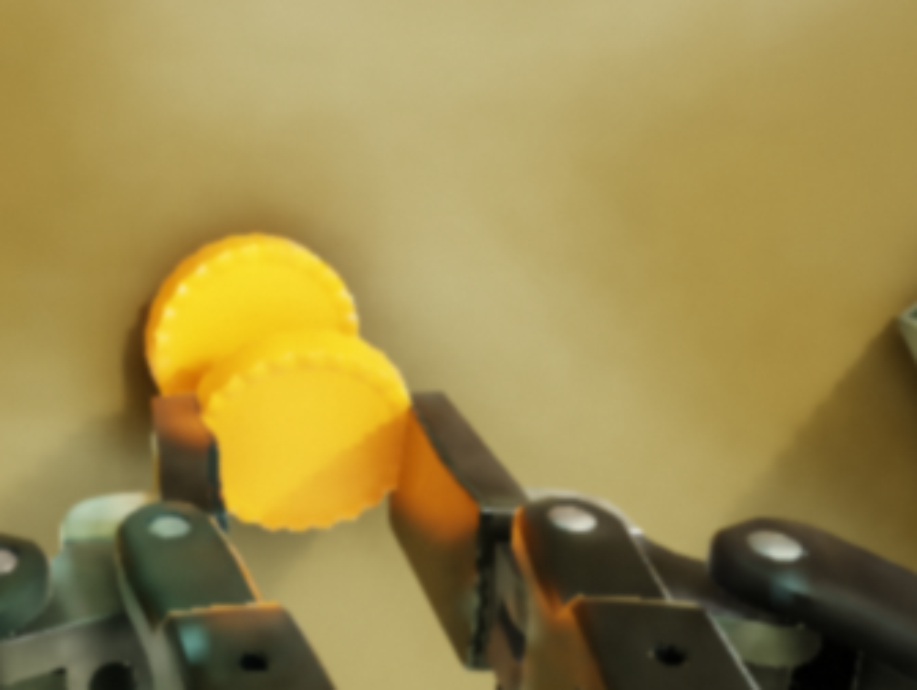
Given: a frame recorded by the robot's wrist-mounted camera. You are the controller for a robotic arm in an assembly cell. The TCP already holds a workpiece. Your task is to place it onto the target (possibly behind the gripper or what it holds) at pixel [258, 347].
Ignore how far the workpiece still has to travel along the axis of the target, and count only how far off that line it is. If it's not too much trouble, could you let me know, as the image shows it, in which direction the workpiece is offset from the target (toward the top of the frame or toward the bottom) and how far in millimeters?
Toward the bottom of the frame, 8.0 mm
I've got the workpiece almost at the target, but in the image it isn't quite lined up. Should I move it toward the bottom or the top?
top
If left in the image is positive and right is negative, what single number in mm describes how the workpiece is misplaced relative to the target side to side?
-3.6 mm
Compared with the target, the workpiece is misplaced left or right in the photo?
Right
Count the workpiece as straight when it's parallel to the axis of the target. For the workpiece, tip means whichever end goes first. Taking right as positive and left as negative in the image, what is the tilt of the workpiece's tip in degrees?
9°
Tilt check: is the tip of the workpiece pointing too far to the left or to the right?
right
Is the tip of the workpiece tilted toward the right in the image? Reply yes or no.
yes
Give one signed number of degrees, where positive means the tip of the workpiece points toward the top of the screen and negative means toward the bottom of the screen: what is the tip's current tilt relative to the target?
15
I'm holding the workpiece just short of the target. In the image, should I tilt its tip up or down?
Down
